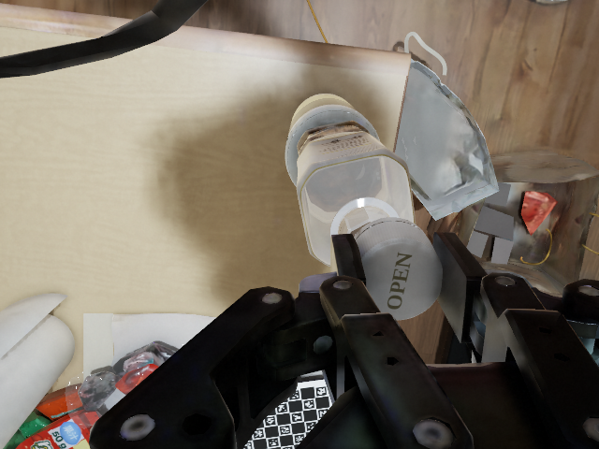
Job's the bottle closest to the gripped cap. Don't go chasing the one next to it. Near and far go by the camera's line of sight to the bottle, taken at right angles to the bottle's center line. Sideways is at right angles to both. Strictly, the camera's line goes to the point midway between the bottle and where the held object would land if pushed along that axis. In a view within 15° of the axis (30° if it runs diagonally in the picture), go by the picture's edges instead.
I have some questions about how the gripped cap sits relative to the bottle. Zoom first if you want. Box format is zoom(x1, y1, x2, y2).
zoom(290, 140, 450, 300)
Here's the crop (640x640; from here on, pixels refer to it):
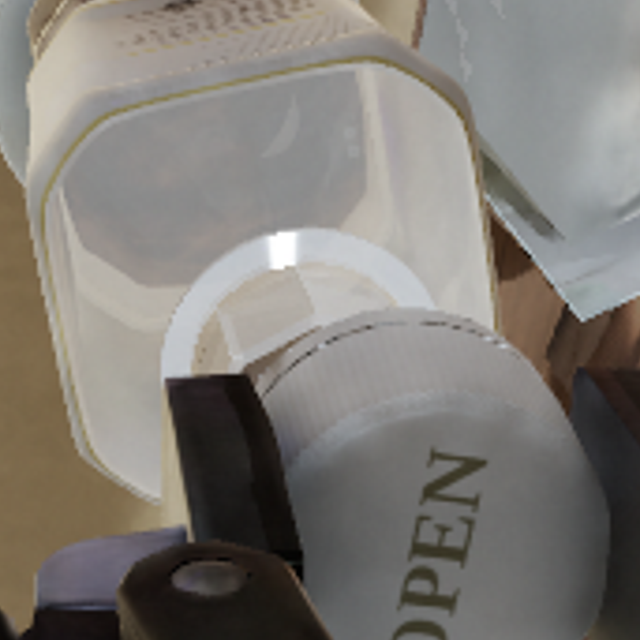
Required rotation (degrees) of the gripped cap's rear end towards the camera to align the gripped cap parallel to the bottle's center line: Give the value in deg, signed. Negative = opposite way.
-1
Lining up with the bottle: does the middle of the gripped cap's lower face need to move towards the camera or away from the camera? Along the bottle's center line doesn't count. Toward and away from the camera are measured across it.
away
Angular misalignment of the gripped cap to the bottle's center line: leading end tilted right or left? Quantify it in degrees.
0°
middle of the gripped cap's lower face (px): (394, 468)
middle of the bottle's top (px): (328, 429)
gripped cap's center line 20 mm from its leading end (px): (435, 556)
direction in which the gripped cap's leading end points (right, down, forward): [0.01, -0.30, 0.95]
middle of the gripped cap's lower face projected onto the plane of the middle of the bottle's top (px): (353, 383)
